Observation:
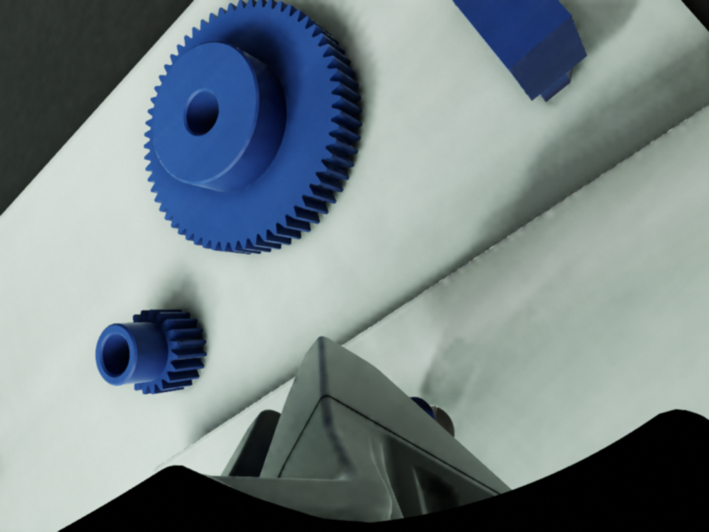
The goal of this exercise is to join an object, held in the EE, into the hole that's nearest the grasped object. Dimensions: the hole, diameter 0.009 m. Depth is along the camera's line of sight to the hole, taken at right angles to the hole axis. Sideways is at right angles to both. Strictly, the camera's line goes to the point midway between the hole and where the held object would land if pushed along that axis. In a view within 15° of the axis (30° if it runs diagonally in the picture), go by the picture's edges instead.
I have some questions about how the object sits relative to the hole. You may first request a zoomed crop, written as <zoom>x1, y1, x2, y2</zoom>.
<zoom>370, 350, 490, 470</zoom>
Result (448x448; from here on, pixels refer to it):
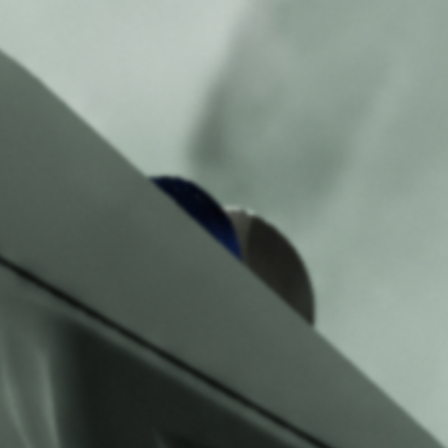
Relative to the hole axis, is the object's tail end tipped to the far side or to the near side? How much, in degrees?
Far side, 3°
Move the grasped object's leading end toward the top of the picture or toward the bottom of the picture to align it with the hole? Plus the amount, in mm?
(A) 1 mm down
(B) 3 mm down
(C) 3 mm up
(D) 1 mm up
B
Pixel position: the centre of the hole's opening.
(227, 300)
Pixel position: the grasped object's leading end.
(171, 259)
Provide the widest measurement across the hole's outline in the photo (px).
187 px
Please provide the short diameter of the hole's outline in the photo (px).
161 px
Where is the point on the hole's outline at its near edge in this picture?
(303, 267)
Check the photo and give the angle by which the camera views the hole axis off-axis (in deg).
25°
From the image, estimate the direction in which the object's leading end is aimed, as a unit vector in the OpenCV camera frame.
[0.58, 0.16, 0.80]
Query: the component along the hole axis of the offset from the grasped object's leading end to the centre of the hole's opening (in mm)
5 mm
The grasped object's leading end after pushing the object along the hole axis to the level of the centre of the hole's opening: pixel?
(211, 242)
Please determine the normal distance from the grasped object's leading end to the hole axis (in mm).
3 mm
